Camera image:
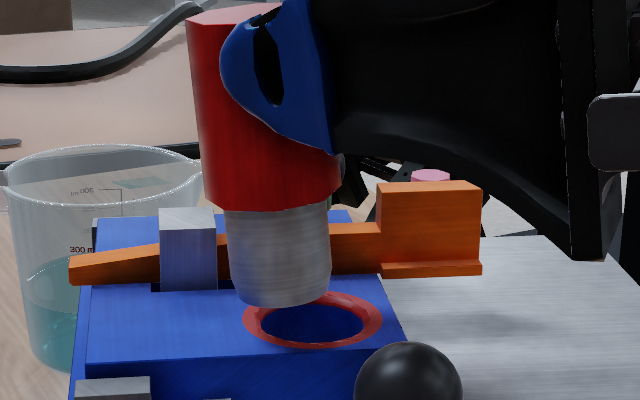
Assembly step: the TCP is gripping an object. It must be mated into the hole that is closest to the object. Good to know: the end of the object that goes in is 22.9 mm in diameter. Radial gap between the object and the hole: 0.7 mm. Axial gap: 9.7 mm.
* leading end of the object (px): (283, 291)
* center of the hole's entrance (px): (312, 317)
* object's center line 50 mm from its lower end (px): (261, 75)
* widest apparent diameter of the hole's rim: 110 px
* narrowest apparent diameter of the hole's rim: 46 px
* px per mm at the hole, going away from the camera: 1.8
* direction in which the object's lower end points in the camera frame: [0.08, 0.96, 0.28]
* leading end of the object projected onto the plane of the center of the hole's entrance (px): (283, 330)
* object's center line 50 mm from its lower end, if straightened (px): (283, 76)
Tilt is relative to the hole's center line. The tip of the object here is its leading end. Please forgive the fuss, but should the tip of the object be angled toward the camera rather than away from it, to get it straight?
No
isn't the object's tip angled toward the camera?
yes
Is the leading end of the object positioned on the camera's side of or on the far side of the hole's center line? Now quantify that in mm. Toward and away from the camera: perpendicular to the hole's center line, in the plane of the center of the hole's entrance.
camera's side, 7.2 mm
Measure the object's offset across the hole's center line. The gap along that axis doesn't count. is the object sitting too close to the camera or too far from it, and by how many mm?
too close to the camera, 7.2 mm
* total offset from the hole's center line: 9.9 mm
